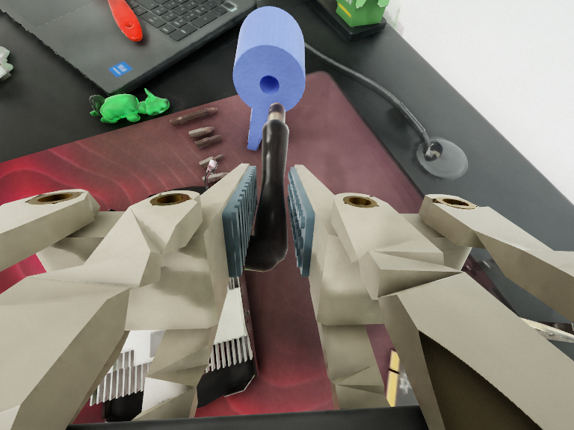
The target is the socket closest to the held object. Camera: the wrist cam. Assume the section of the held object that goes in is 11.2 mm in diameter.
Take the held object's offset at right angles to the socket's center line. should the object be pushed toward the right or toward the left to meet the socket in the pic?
toward the left
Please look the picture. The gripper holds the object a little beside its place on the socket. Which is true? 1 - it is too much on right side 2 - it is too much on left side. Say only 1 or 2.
1
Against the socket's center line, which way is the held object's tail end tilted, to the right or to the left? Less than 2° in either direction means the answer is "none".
none
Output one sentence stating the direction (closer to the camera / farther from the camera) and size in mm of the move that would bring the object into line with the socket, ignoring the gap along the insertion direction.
Move it 2.0 mm farther from the camera.
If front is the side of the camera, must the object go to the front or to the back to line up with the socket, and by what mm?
To the back, 2.0 mm.
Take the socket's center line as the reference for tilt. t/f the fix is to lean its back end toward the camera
false
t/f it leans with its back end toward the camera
true
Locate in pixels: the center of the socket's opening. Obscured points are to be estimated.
(269, 85)
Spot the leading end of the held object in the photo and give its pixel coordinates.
(276, 109)
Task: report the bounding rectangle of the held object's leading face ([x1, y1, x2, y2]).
[269, 101, 284, 116]
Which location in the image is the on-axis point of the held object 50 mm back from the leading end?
(273, 162)
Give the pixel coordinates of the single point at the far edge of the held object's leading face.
(276, 116)
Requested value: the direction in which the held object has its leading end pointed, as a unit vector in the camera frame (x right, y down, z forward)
[0.01, -0.86, 0.52]
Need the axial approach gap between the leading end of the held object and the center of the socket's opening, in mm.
24.3 mm
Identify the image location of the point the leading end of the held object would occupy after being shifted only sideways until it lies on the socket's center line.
(267, 110)
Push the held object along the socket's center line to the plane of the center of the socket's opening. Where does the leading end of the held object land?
(278, 83)
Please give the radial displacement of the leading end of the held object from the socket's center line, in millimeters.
6.3 mm
